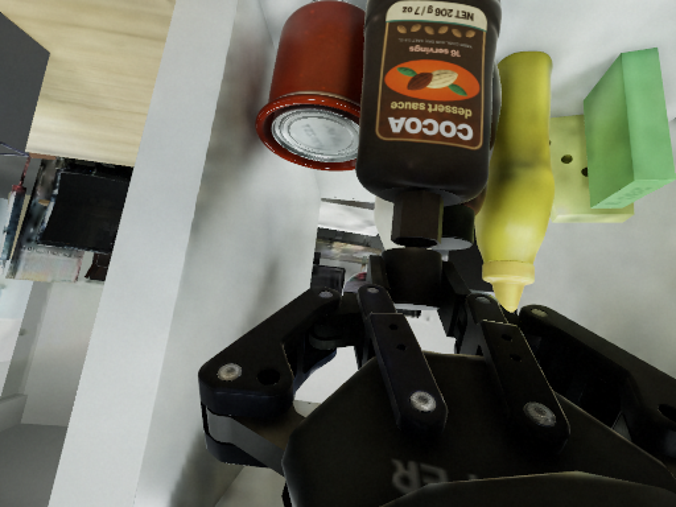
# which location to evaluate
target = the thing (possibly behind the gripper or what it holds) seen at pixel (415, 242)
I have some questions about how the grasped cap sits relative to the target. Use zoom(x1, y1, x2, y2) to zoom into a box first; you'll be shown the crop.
zoom(340, 210, 480, 350)
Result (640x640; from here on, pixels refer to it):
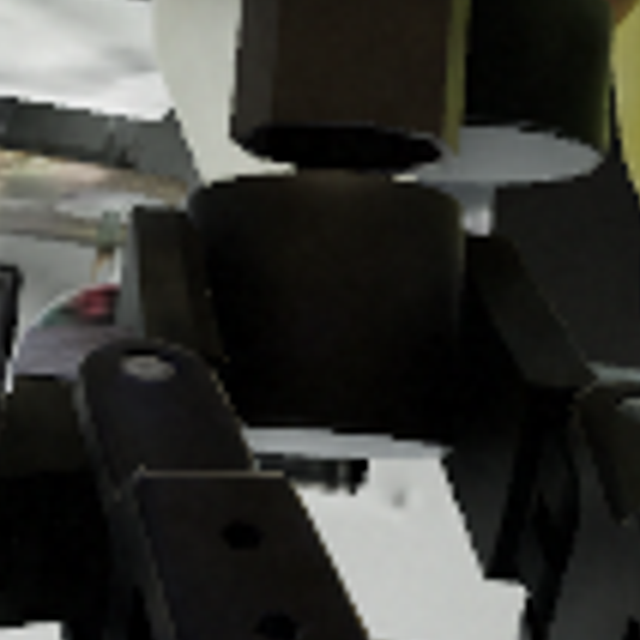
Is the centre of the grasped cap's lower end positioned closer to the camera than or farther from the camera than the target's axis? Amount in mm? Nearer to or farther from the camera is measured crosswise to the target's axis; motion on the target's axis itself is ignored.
Hard to tell from this view: probably between 10.0 mm closer and 2.0 mm farther. I'd look again from closer, or from another side.
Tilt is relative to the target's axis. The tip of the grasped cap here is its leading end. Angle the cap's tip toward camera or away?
toward
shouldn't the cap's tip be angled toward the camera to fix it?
yes
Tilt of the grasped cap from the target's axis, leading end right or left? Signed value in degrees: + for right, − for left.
-2
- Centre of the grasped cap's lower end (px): (321, 205)
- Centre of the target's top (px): (341, 149)
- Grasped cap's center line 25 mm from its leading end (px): (312, 430)
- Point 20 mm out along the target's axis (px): (328, 327)
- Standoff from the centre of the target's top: 6.4 mm
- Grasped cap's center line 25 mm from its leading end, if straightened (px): (304, 431)
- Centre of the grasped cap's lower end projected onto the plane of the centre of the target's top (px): (325, 150)
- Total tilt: 4°
